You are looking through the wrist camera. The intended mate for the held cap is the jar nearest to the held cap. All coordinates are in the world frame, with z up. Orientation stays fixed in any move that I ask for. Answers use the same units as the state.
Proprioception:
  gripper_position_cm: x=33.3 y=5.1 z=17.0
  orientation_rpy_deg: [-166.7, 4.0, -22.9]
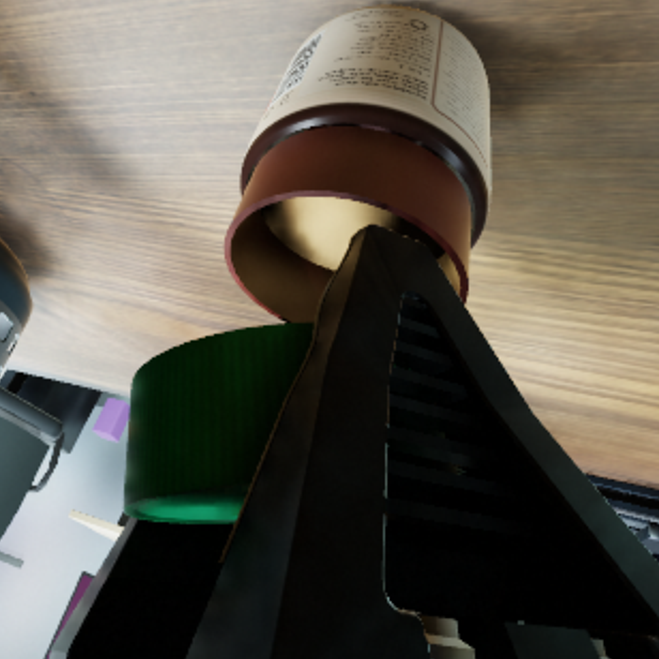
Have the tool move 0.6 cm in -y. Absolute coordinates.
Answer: x=33.3 y=4.5 z=17.0

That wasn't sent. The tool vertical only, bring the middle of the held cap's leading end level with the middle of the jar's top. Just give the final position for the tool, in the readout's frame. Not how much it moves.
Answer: x=33.3 y=5.1 z=14.4
